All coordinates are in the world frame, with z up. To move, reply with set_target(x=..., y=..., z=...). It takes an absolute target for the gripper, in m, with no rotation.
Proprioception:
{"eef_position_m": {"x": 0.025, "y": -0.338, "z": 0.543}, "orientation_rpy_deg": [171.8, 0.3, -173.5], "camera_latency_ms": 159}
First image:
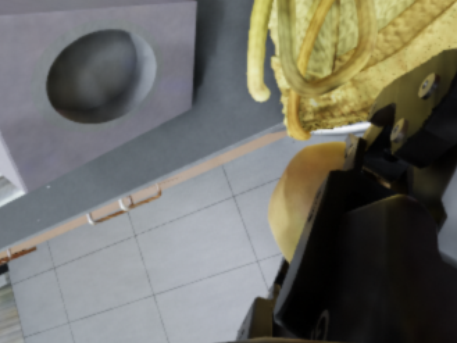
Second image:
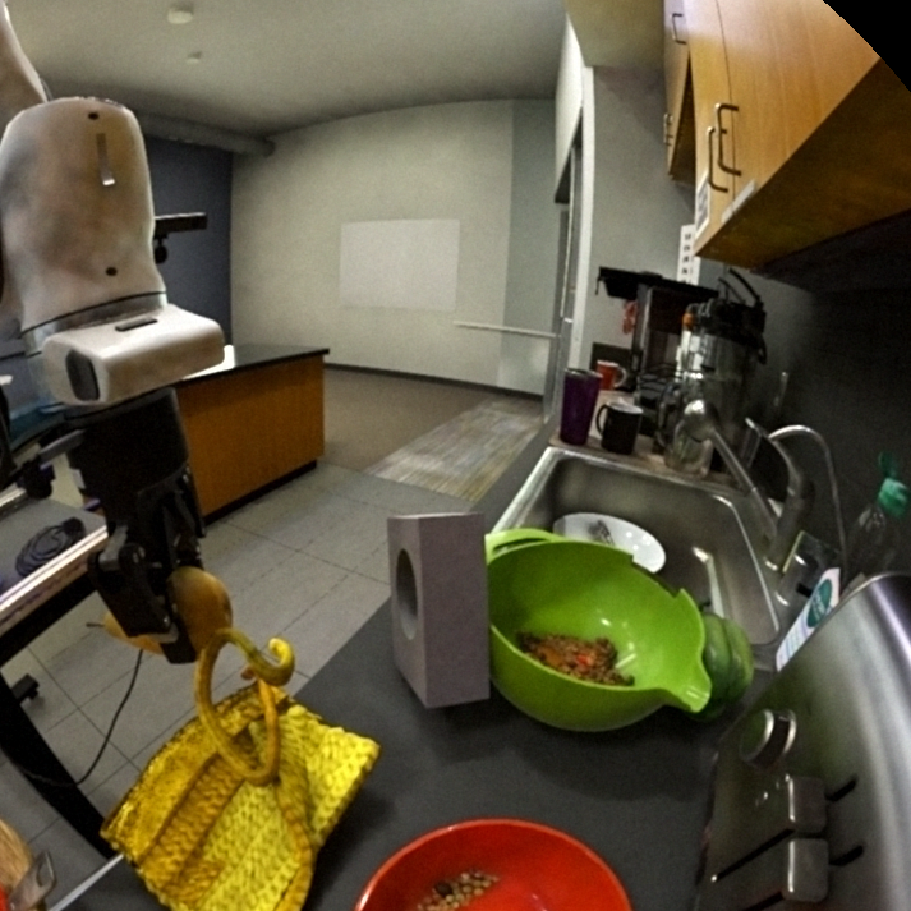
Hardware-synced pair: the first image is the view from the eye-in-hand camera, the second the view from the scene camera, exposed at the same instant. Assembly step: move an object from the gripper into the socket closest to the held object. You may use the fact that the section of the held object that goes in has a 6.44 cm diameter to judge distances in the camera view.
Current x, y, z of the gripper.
{"x": 0.025, "y": -0.338, "z": 0.543}
